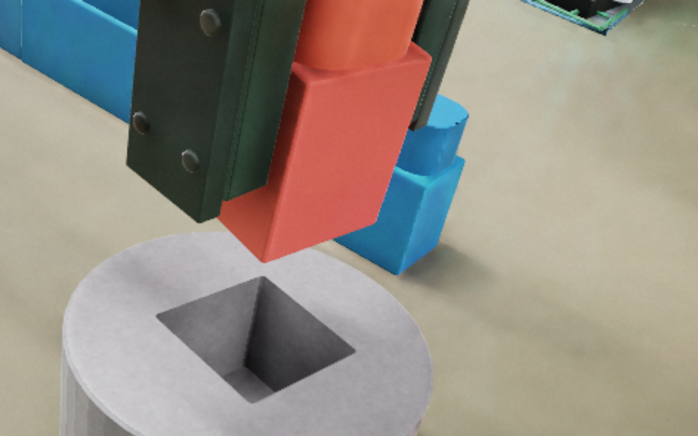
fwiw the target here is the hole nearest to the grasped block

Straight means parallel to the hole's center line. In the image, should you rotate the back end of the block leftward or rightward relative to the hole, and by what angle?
Leftward, 2°

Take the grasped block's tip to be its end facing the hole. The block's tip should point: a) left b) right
b

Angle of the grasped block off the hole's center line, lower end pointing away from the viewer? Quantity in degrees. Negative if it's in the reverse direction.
5

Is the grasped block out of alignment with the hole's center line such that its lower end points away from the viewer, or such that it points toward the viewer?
away

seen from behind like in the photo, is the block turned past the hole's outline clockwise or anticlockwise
clockwise

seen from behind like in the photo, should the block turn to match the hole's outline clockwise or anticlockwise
anticlockwise

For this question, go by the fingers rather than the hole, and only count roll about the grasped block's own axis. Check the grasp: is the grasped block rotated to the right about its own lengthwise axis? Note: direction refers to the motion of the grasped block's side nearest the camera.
no

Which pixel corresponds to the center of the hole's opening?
[257, 333]

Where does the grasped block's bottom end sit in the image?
[274, 197]

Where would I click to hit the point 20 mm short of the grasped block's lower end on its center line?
[294, 113]

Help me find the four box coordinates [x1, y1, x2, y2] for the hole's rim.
[153, 274, 358, 404]

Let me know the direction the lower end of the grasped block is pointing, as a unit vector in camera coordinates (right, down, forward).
[-0.27, 0.68, 0.68]

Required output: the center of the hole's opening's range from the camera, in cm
20.2 cm

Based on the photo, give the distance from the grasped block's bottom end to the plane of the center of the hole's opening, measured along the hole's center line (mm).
36

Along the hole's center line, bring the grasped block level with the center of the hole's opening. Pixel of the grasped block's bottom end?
[247, 330]
